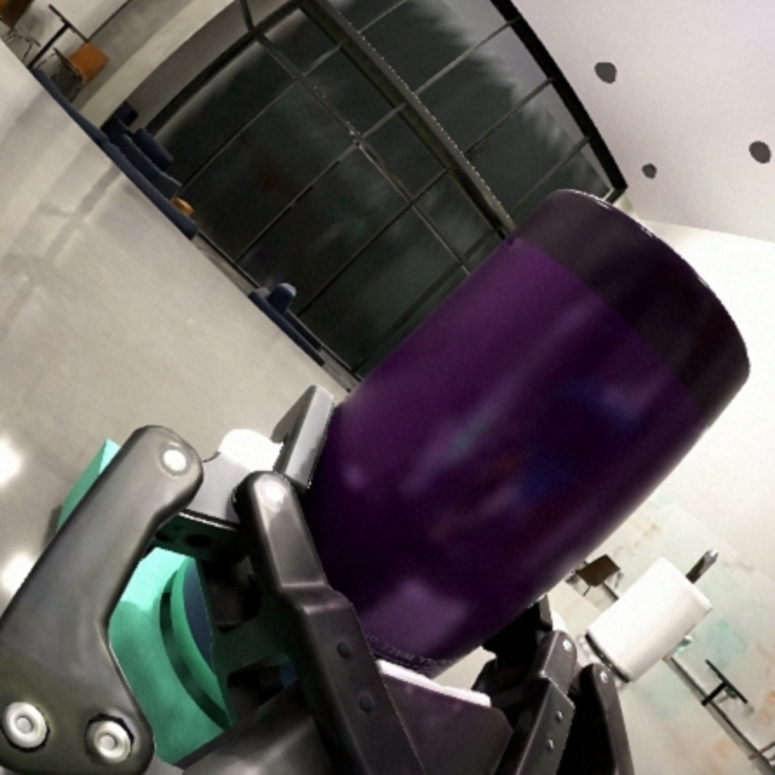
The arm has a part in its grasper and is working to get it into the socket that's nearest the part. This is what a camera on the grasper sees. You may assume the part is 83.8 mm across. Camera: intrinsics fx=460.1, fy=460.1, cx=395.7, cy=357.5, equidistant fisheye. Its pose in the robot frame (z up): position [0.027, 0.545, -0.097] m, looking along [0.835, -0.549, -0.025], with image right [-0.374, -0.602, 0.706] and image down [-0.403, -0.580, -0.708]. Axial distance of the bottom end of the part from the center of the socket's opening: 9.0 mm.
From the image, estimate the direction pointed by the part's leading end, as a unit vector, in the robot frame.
[0.15, -0.15, -0.98]
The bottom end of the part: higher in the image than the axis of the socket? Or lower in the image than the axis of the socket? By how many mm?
Higher, 2.5 mm
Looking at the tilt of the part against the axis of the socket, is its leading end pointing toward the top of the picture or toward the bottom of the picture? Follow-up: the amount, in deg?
Up, 1°
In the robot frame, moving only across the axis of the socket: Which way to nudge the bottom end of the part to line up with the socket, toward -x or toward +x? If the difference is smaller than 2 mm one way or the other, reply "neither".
-x
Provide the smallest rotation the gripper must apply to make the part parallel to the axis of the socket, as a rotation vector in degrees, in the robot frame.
[9, 9, 0]
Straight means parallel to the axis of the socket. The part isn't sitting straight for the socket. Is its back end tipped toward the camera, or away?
Toward
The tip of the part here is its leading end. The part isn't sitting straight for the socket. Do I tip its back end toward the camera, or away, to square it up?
Away
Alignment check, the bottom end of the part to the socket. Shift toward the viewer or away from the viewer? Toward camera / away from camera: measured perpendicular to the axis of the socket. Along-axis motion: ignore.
Toward
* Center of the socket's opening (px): (264, 652)
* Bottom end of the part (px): (280, 631)
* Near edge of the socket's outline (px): (196, 703)
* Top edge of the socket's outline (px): (192, 561)
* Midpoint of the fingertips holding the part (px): (418, 468)
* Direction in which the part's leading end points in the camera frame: [-0.66, 0.72, 0.23]
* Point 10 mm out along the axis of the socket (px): (282, 639)
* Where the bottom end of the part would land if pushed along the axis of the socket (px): (265, 643)
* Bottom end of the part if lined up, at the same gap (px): (280, 640)
